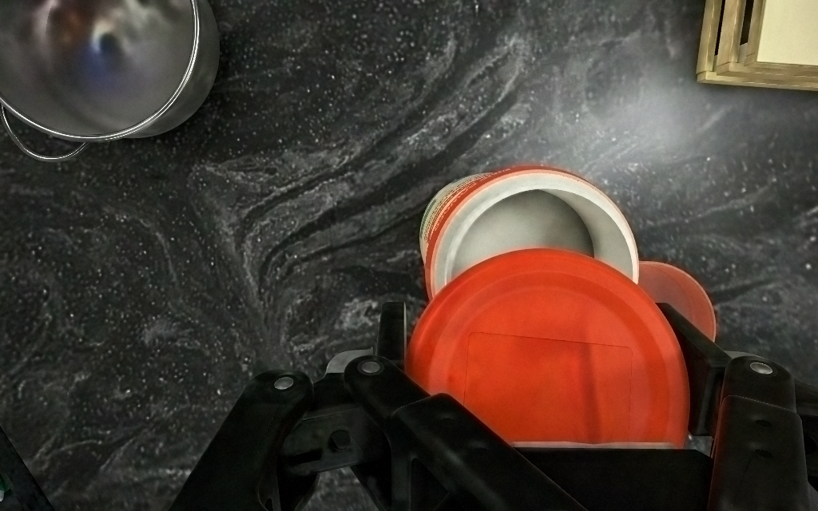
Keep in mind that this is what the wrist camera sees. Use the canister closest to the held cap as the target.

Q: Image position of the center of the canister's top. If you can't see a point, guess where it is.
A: (542, 280)
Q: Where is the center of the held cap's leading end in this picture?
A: (535, 384)
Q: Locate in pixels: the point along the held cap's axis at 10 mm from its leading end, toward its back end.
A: (544, 389)
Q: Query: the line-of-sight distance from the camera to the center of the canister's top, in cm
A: 17.8 cm
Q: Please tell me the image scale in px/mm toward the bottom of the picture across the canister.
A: 2.9
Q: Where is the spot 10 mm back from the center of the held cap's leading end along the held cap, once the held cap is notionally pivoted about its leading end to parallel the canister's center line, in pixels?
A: (545, 399)
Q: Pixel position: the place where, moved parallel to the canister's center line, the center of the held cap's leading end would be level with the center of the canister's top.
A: (511, 348)
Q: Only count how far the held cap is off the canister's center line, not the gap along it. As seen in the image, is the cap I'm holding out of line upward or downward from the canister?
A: downward
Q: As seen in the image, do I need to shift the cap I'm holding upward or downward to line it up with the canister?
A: upward
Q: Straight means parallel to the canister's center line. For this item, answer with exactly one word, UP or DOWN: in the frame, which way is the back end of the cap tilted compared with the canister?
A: UP
